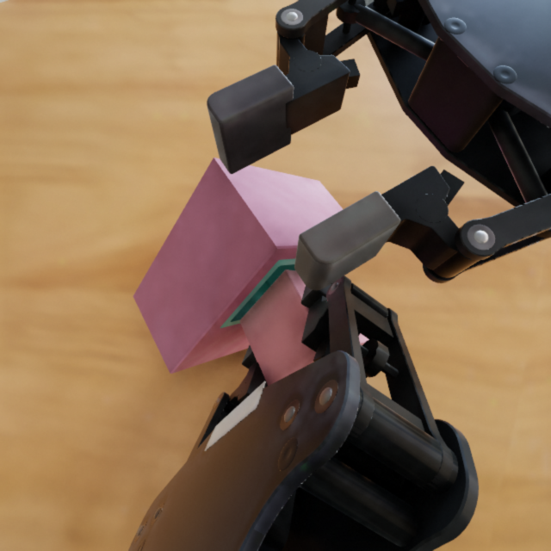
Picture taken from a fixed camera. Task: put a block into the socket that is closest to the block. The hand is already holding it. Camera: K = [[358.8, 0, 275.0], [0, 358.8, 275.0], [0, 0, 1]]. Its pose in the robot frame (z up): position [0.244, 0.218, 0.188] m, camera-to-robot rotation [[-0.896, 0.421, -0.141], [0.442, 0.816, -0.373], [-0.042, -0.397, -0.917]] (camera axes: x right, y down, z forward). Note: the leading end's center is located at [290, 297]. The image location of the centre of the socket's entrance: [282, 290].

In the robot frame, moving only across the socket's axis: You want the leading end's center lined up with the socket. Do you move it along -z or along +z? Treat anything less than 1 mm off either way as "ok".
+z
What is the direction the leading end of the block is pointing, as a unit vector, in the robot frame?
[-0.03, -0.99, -0.13]
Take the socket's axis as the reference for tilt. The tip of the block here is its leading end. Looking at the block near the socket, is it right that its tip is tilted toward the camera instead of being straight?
No
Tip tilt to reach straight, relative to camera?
9° toward the camera.
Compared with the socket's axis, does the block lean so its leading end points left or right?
right
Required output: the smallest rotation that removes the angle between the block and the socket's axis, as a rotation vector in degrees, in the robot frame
[-7, -1, 7]
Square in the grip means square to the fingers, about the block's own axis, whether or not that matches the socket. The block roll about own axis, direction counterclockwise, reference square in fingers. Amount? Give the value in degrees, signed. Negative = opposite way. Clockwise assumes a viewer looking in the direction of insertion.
-1
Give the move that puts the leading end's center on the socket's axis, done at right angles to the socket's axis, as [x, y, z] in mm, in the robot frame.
[1.5, 0.1, 2.2]
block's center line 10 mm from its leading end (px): [301, 319]
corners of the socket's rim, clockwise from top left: [279, 265], [332, 260], [284, 309], [229, 322]
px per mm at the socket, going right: 2.7
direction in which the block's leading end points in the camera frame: [-0.41, -0.77, 0.49]
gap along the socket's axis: 3.0 mm
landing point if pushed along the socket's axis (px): [285, 290]
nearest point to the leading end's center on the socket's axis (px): [286, 297]
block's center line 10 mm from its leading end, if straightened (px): [304, 318]
